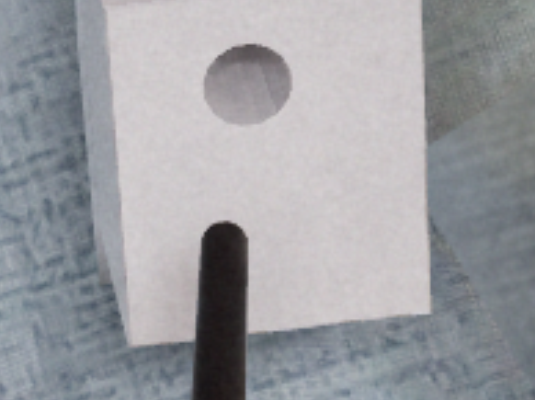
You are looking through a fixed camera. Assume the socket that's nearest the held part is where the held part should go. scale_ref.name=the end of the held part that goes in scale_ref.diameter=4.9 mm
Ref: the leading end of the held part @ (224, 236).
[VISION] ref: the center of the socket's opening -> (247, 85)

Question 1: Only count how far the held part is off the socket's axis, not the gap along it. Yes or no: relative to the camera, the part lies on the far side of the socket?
Yes
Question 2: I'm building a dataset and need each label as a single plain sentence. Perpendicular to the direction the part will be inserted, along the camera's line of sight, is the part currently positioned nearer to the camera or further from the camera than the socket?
It is positioned further from the camera.
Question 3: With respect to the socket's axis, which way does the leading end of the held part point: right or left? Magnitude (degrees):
right, 11 degrees
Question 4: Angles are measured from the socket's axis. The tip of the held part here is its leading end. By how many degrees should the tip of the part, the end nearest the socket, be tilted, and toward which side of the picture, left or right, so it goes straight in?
11° to the left
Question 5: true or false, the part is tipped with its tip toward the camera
true
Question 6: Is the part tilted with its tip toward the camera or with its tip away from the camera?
It's tilted 6° with its tip toward the camera.
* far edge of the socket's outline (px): (259, 123)
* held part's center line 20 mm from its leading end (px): (219, 364)
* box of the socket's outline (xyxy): [203, 44, 291, 125]
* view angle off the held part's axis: 36 degrees
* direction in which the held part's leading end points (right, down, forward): [0.04, -0.62, 0.79]
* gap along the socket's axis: 28 mm
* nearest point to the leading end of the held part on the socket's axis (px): (289, 208)
